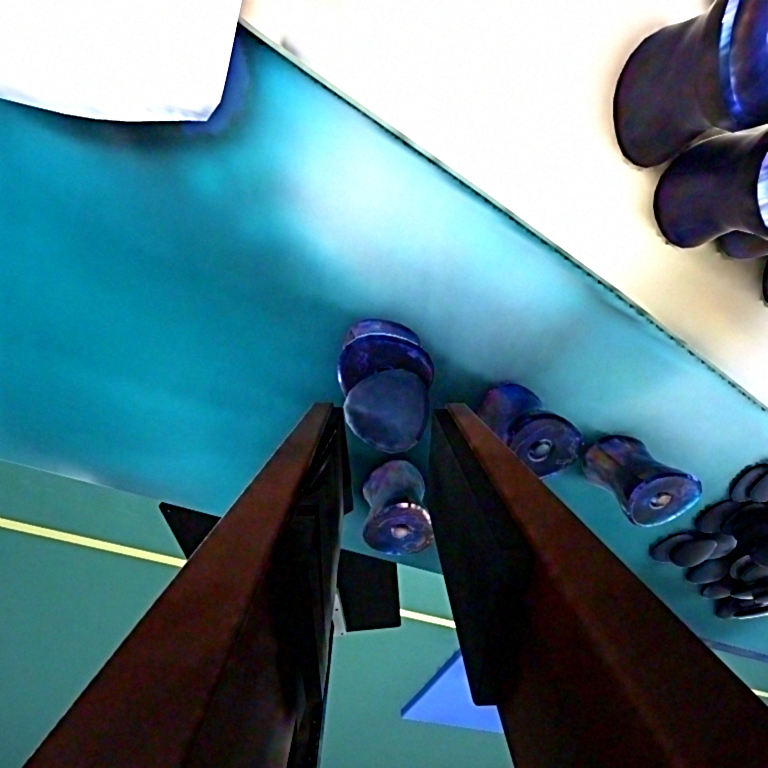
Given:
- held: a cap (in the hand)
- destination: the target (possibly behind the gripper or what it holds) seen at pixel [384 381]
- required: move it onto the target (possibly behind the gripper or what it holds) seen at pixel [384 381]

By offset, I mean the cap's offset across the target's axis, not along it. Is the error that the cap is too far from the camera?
Yes
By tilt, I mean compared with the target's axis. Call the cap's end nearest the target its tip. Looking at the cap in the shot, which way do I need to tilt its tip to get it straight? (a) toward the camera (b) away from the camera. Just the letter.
a
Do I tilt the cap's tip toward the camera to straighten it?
Yes.
